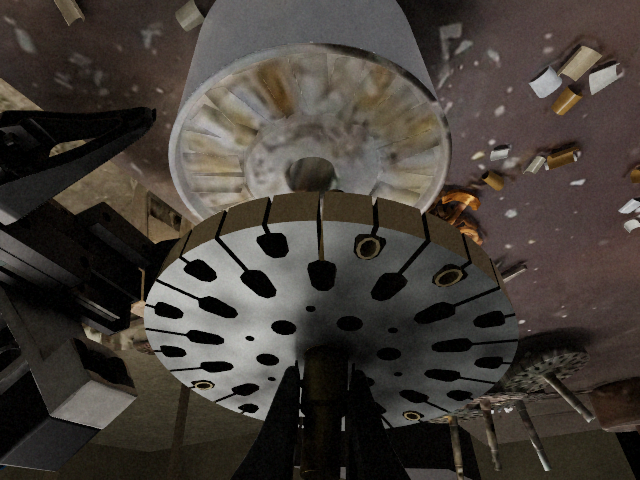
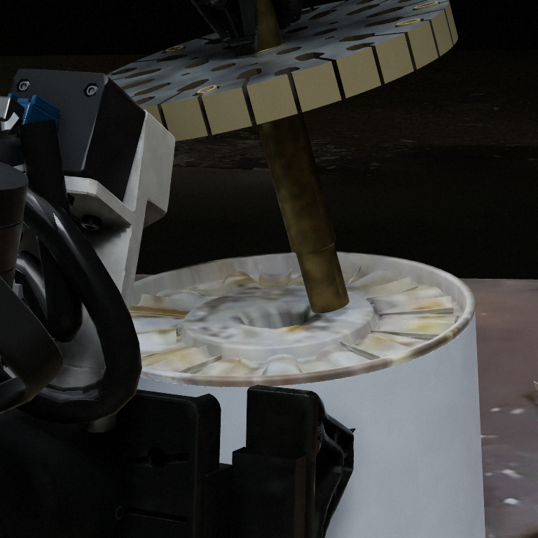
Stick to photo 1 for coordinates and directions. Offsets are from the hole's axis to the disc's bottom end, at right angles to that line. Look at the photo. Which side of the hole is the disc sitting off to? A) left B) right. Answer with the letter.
B

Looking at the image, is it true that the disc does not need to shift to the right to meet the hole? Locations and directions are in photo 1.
Yes

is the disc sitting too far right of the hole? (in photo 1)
yes

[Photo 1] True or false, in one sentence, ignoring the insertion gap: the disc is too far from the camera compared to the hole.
True, it is too far from the camera.

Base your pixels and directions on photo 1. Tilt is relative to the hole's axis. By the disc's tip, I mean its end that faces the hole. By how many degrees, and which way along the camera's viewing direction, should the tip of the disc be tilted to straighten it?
9° toward the camera

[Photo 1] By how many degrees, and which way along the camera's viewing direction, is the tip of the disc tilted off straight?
9° away from the camera

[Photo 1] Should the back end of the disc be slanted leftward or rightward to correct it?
It should be slanted rightward.
